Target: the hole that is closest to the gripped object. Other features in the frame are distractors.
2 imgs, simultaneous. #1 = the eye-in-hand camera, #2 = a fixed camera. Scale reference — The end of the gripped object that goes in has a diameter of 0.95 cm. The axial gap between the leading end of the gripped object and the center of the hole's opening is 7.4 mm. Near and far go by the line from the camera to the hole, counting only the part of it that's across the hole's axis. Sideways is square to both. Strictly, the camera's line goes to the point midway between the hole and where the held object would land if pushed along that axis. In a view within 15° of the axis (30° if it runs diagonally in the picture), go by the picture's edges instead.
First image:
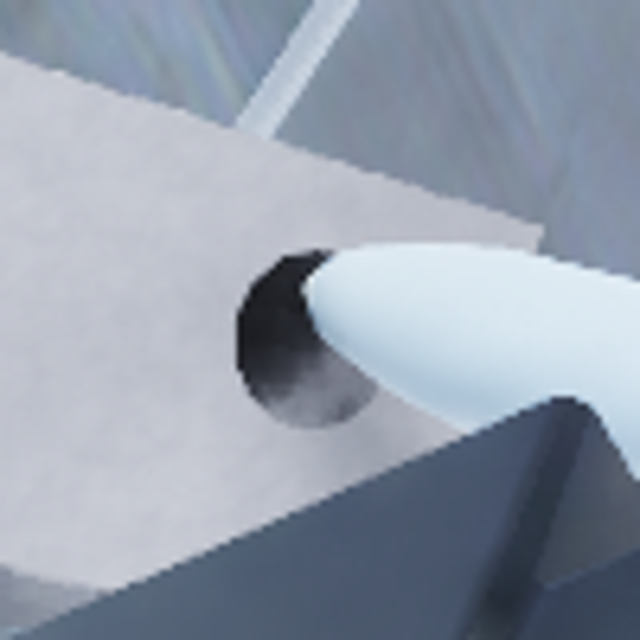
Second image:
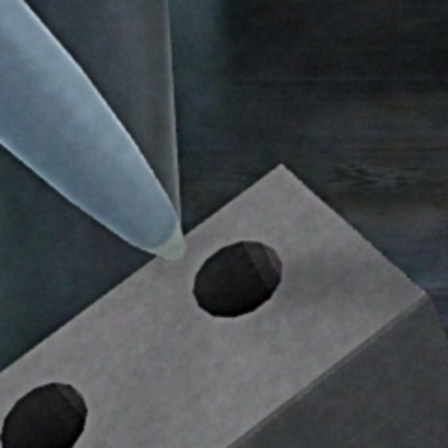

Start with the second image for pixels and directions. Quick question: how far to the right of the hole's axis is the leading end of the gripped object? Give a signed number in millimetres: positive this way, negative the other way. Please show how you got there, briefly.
Leading end at (176, 250), hole at (237, 278)
Gap along the axis ≈ 7.4 mm
Pushed straight in, it lands at (199, 287)
Its miss has a component of 37.3 px to the left
Scale that way ≈ 8.35 px/mm
Offset = 37.3 / 8.35 = 4.5 mm
Final answer: -4.5
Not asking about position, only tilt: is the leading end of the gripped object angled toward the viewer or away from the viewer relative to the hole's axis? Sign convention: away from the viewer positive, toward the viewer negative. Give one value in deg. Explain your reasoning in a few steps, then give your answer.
Leading end at (176, 250)
30 mm back along its center line: (40, 104)
If it were straight, that would be at (62, 67)
The difference has a component of 18.0 px toward the viewer
At about 5.93 px/mm, that's 18.0 / 5.93 = 3.0 mm
Its back end leans asin(3.0 / 30) = 6° that way, so its leading end points away from the viewer
Final answer: 6
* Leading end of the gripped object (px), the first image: (323, 290)
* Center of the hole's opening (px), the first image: (314, 340)
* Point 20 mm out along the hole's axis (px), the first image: (473, 360)
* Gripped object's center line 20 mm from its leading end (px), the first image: (439, 324)
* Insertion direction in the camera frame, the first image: [-0.56, -0.11, 0.82]
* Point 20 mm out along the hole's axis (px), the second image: (174, 169)
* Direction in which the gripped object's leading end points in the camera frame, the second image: [0.44, 0.49, 0.75]
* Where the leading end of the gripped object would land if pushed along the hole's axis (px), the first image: (267, 284)
